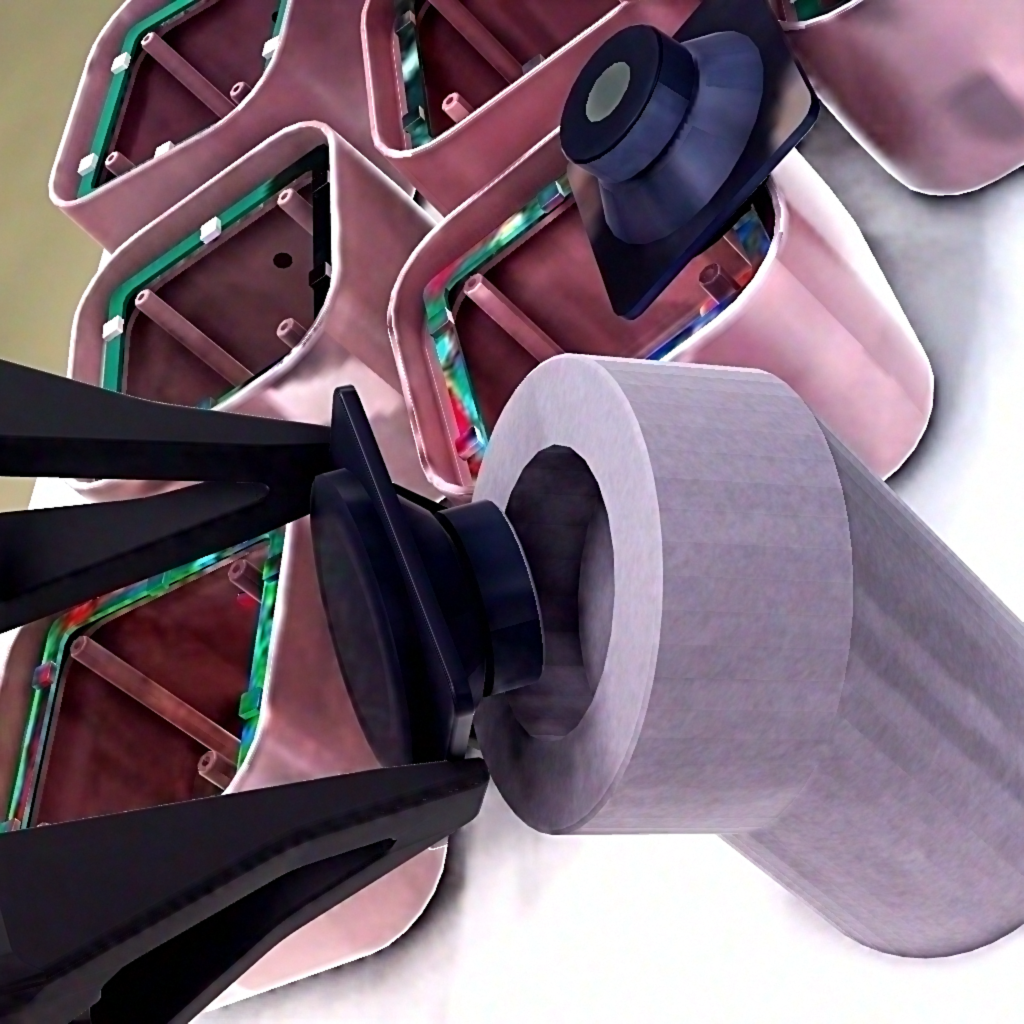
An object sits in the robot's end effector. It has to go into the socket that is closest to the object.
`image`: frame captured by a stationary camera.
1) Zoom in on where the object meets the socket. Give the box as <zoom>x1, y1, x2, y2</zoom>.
<zoom>190, 380, 730, 920</zoom>
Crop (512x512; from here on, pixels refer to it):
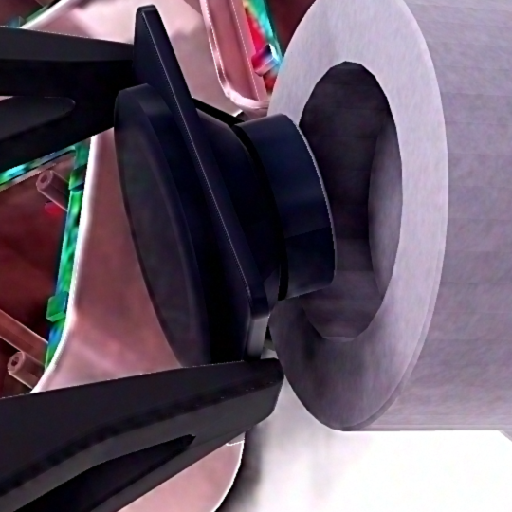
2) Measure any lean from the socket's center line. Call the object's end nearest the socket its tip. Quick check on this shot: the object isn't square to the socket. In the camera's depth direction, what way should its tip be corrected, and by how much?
Away from the camera, 9°
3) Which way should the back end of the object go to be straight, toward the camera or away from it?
Toward the camera, by 9°.
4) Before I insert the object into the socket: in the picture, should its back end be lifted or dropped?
Lifted
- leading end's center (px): (306, 199)
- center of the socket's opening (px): (341, 201)
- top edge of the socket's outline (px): (346, 60)
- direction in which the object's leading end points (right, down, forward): [0.94, -0.25, 0.25]
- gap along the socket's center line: 5.8 mm
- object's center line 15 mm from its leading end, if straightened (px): (215, 196)
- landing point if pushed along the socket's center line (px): (340, 200)
